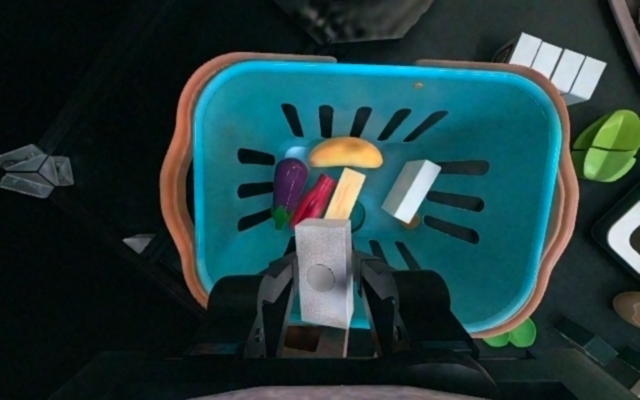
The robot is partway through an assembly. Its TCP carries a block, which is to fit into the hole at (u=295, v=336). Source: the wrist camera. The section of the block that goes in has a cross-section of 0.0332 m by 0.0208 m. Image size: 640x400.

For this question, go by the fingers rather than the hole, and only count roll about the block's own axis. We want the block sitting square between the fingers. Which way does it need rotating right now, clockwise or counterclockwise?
It needs rotating counterclockwise, by 17°.

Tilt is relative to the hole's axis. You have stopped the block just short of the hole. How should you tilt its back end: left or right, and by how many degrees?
Right, 4°

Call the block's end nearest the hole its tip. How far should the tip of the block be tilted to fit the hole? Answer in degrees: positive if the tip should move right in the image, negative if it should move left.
-4°

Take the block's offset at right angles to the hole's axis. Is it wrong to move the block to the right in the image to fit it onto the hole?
Yes

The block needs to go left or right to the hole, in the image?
Left

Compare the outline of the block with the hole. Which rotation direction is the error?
Clockwise

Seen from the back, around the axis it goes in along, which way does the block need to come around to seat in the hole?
Counterclockwise
